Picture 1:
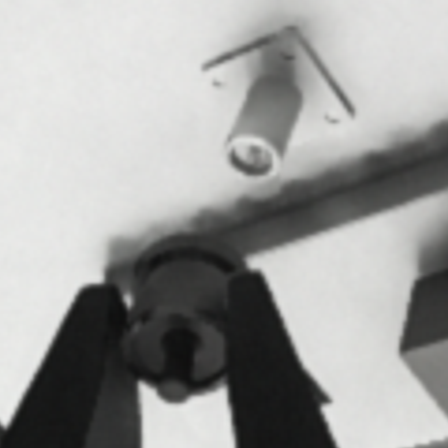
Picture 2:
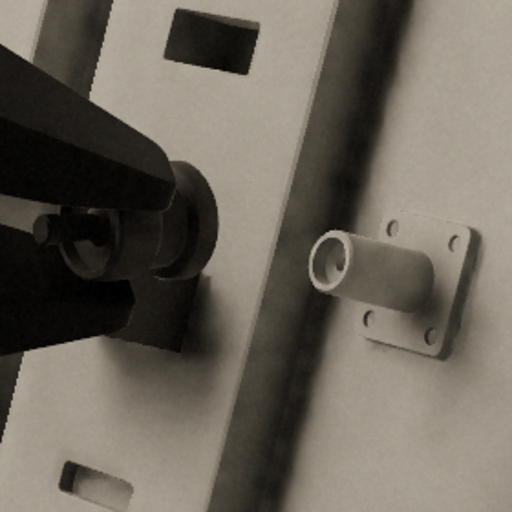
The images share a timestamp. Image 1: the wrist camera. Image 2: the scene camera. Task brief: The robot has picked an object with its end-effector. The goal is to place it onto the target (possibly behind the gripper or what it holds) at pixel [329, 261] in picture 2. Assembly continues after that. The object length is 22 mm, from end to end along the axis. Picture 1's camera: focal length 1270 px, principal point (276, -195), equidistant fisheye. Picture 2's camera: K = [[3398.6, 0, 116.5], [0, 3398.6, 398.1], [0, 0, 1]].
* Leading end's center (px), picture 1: (193, 280)
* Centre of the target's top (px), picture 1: (250, 159)
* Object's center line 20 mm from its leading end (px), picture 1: (175, 381)
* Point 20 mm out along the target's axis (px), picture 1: (211, 253)
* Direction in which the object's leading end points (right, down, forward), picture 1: [0.04, -0.22, 0.97]
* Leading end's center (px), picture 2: (182, 219)
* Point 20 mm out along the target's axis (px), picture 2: (212, 231)
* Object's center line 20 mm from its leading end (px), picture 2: (54, 229)
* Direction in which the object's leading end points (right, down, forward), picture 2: [0.78, -0.09, 0.61]
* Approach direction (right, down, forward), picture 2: [0.77, 0.16, 0.62]
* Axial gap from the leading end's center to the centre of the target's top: 25.6 mm
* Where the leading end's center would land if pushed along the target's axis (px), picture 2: (333, 257)
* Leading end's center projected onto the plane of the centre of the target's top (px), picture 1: (245, 157)

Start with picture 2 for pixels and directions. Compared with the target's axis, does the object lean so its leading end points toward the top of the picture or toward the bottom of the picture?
Up

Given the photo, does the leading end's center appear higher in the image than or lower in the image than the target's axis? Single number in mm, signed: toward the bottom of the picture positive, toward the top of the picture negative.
-0.5

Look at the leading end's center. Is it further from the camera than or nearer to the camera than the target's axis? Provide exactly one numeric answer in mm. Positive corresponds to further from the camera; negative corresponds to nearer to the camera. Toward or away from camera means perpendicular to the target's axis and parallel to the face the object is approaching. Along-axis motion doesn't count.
-0.6
